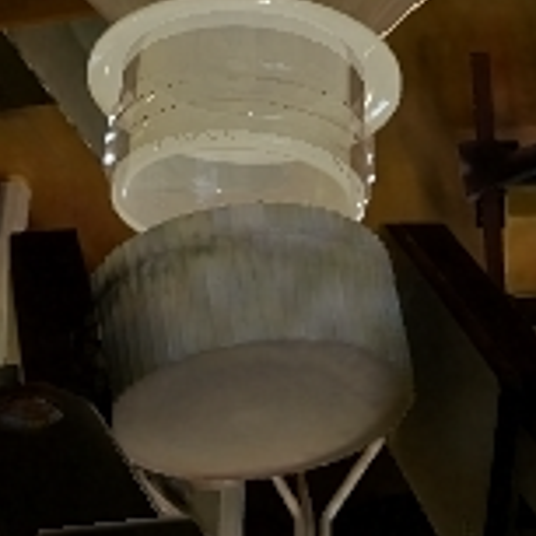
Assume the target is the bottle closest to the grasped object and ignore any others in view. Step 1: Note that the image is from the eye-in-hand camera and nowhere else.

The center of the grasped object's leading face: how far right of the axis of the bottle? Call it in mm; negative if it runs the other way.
0
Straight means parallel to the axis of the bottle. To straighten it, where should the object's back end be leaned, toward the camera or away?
It should be leaned away from the camera.
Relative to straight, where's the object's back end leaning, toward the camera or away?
It's leaning toward the camera.
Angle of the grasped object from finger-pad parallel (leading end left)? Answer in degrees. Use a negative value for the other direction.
1.2
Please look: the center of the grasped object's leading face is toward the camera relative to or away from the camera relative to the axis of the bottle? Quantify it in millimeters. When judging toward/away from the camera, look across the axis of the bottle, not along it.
5 mm away
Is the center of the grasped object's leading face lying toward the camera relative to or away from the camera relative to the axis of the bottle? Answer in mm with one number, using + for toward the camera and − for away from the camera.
-5
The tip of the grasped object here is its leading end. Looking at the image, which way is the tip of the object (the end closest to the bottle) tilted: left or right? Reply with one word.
left
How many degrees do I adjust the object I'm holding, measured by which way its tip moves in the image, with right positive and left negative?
11.1°
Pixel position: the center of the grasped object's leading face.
(236, 284)
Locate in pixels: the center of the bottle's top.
(236, 205)
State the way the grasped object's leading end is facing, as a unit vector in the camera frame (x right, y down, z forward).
[-0.07, -0.78, 0.62]
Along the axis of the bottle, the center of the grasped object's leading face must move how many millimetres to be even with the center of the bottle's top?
6 mm
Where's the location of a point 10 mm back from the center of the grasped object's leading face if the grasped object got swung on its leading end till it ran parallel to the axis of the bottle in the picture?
(231, 378)
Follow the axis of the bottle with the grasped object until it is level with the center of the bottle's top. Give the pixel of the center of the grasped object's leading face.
(239, 230)
